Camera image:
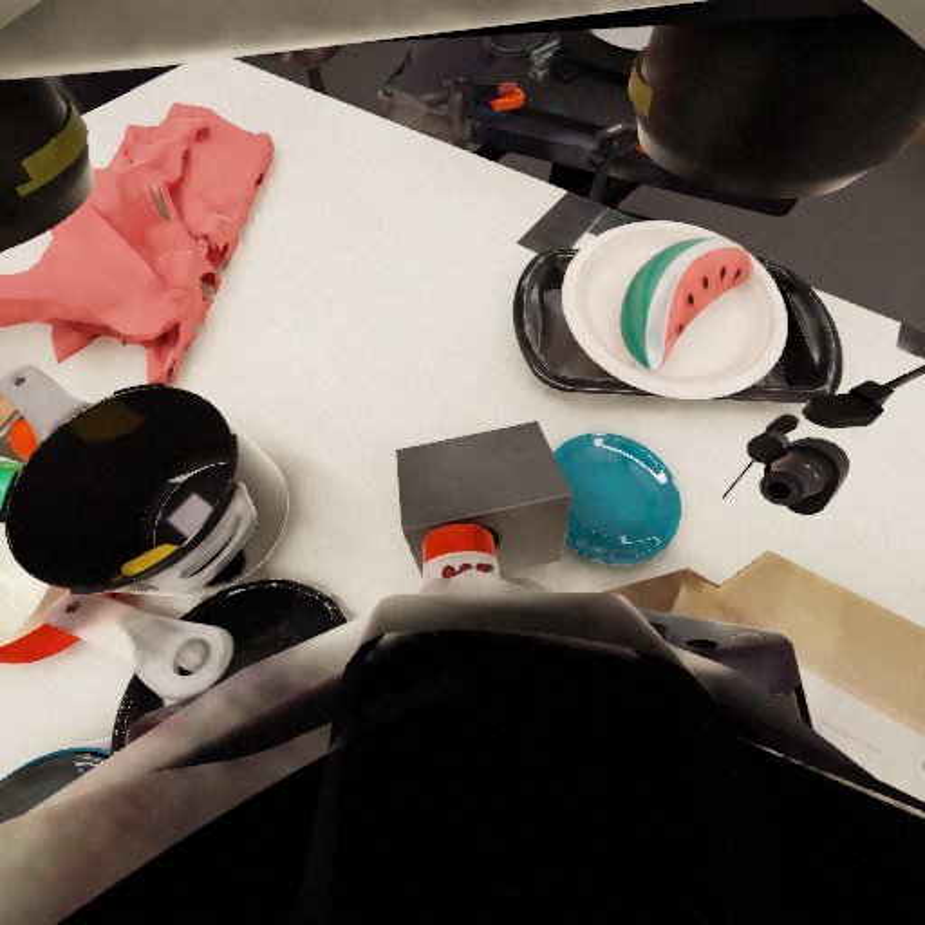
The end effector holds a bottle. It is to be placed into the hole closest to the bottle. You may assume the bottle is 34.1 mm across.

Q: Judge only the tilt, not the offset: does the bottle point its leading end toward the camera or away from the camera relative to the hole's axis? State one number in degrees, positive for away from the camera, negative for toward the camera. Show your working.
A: If it were straight, the bottle would be seen about 57° from end-on
It's seen about 66° from end-on
Its tail end leans 66 - 57 = 9° away from the camera, so its leading end points toward the camera
Answer: -9

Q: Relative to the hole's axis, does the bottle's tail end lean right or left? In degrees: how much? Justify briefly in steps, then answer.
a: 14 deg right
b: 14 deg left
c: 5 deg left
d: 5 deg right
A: Leading end at (457, 536)
10 mm back along its center line: (459, 556)
If it were straight, that would be at (460, 554)
The difference has a component of 1.9 px left
At about 2.15 px/mm, that's 1.9 / 2.15 = 0.9 mm
Its tail end leans asin(0.9 / 10) = 5° that way, so its leading end points right
Answer: c

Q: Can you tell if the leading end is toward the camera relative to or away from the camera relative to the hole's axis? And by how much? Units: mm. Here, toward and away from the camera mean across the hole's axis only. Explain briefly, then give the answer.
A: Leading end at (457, 536), hole at (468, 545)
Gap along the axis ≈ 5.7 mm
Pushed straight in, it lands at (455, 526)
Its miss has a component of 20.5 px toward the camera
Scale that way ≈ 1.07 px/mm
Offset = 20.5 / 1.07 = 19.2 mm
Answer: Toward, 19.2 mm

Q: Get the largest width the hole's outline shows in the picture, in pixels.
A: 66 px

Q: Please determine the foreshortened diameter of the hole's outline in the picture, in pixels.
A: 35 px

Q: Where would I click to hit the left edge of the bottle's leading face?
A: (424, 540)

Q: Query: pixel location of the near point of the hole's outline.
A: (464, 527)

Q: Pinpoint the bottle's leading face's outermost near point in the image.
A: (453, 522)

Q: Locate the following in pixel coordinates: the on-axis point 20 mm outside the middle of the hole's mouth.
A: (475, 580)

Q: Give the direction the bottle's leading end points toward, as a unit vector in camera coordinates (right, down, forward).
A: [-0.10, -0.82, 0.57]

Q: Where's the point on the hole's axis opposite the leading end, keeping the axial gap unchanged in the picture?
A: (470, 554)

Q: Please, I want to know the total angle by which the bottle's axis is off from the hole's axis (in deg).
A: 10 deg
